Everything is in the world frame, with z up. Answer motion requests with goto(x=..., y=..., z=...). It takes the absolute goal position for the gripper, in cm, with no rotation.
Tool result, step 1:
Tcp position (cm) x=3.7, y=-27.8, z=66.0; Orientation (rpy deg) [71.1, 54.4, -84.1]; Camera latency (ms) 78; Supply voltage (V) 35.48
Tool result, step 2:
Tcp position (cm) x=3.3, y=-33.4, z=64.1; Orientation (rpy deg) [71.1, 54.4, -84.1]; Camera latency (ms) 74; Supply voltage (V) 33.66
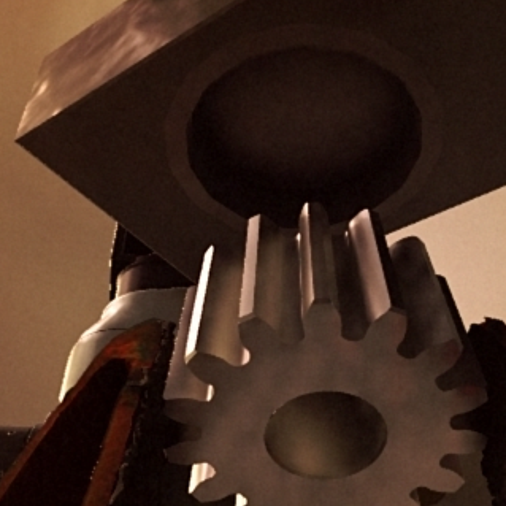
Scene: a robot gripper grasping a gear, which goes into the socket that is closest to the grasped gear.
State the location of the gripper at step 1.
x=3.7, y=-27.8, z=66.0
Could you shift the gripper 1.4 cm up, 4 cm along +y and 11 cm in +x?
goto(x=14.3, y=-29.4, z=65.5)
